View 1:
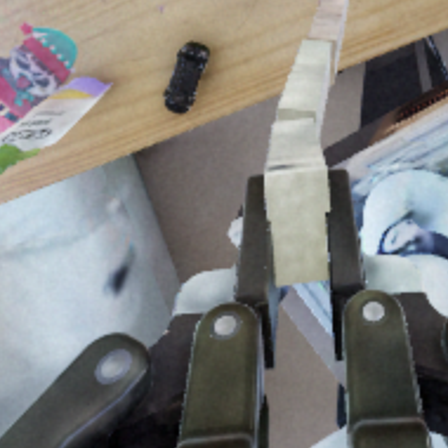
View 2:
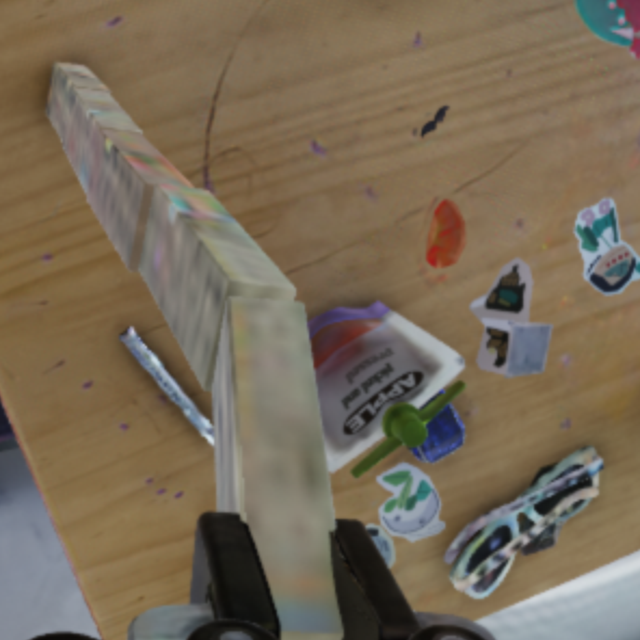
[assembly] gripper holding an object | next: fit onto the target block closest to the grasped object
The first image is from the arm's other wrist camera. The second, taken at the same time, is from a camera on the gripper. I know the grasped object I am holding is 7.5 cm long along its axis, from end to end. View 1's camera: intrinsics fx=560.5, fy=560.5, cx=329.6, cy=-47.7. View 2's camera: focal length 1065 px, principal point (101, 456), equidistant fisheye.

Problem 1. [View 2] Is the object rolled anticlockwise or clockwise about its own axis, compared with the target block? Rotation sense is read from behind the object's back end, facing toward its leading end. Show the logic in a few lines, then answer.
Across its leading end, its midline runs from (218, 344) to (293, 349)
Matched to the target block, that would run from (219, 340) to (292, 354)
So it's rolled about 8° anticlockwise
So: Anticlockwise
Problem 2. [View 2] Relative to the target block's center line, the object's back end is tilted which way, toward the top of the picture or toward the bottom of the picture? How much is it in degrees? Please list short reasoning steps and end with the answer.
Leading end at (256, 347)
50 mm back along its center line: (273, 546)
If it were straight, that would be at (344, 473)
The difference has a component of 79.1 px toward the bottom of the picture
At about 5.29 px/mm, that's 79.1 / 5.29 = 15.0 mm
Its back end leans asin(15.0 / 50) = 17° that way, so its leading end points toward the top of the picture
So: Down, 17 degrees
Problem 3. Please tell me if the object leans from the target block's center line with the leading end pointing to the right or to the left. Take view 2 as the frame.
Right
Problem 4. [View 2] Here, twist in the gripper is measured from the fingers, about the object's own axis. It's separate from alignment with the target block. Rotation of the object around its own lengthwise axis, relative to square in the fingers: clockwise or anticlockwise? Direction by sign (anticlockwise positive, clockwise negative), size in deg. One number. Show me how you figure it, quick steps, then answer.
Across its leading end, its midline runs from (218, 344) to (293, 349)
Square in the fingers, that would run from (218, 343) to (293, 350)
So it's rolled about 2° anticlockwise
So: +2
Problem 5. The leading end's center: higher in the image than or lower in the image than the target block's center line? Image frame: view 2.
Higher
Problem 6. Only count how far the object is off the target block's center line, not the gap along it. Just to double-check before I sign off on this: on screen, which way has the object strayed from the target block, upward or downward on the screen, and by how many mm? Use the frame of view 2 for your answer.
Upward, 1.8 mm
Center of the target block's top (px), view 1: (295, 139)
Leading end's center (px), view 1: (295, 154)
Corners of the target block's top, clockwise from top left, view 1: (276, 107), (316, 111), (313, 171), (274, 167)
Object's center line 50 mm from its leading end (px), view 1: (298, 197)
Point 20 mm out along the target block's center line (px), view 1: (286, 170)
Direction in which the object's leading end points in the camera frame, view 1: [-0.08, 0.12, 0.99]
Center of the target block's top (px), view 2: (250, 340)
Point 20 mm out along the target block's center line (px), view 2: (279, 382)
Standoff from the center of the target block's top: 7.3 mm
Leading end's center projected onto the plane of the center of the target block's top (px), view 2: (246, 332)
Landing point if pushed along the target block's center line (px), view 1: (298, 143)
